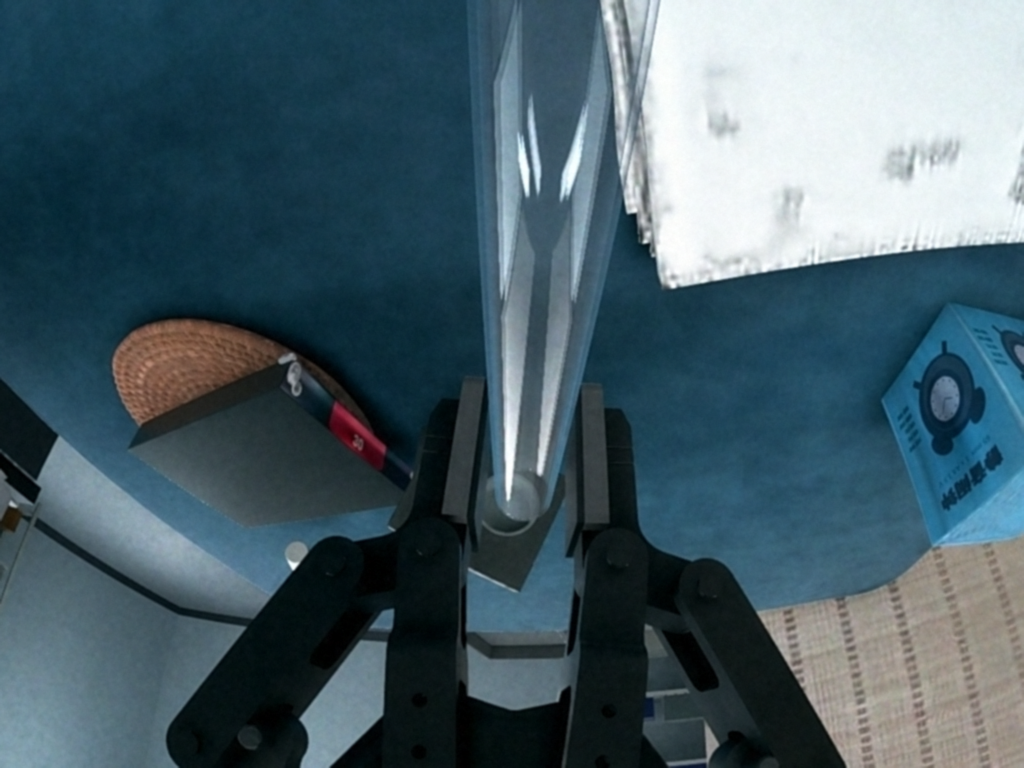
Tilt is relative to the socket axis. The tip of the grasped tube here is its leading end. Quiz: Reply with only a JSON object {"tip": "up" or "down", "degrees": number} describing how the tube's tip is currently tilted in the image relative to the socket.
{"tip": "down", "degrees": 8}
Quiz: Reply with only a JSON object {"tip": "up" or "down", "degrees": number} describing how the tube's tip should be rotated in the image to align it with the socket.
{"tip": "up", "degrees": 8}
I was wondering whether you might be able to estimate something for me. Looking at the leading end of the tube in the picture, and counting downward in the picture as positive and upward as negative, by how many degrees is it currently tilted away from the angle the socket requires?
+8°
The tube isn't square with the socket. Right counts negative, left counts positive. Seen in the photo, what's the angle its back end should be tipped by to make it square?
-3°
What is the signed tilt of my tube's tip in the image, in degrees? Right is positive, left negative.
3°
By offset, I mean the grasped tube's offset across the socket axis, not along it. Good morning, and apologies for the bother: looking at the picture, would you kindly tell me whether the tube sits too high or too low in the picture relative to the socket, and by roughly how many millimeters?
Too high, by 2 mm
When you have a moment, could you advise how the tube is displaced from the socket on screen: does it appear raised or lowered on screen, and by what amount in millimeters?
Raised, 2 mm
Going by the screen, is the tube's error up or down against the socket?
The error is up on the screen.
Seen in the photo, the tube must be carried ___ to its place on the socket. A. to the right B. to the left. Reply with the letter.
B
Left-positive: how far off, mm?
-5 mm
